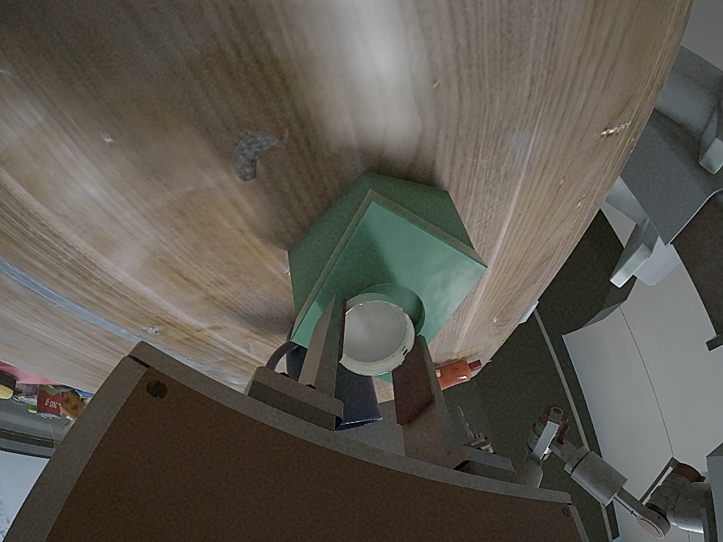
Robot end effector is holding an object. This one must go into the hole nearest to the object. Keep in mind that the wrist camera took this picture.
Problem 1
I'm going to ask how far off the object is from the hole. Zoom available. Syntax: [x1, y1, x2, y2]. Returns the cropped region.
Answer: [260, 230, 470, 440]
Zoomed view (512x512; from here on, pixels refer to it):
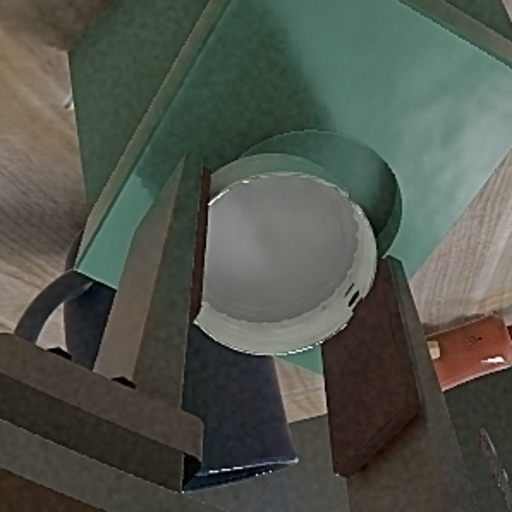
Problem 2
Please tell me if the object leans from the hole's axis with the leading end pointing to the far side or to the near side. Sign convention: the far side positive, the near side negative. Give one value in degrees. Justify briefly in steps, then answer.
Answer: Leading end at (268, 240)
10 mm back along its center line: (275, 260)
If it were straight, that would be at (269, 268)
The difference has a component of 7.1 px to the near side
At about 4.16 px/mm, that's 7.1 / 4.16 = 1.7 mm
Its back end leans asin(1.7 / 10) = 10° that way, so its leading end points to the far side
So: +10
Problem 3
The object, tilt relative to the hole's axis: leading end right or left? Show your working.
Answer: Leading end at (268, 240)
10 mm back along its center line: (275, 260)
If it were straight, that would be at (269, 268)
The difference has a component of 6.4 px right
At about 5.14 px/mm, that's 6.4 / 5.14 = 1.2 mm
Its back end leans asin(1.2 / 10) = 7° that way, so its leading end points left
So: Left
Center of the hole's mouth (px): (307, 215)
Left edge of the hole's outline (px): (212, 223)
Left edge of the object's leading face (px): (176, 252)
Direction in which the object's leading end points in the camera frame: [-0.11, -0.24, 0.96]
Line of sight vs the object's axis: 25°
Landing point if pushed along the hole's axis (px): (267, 217)
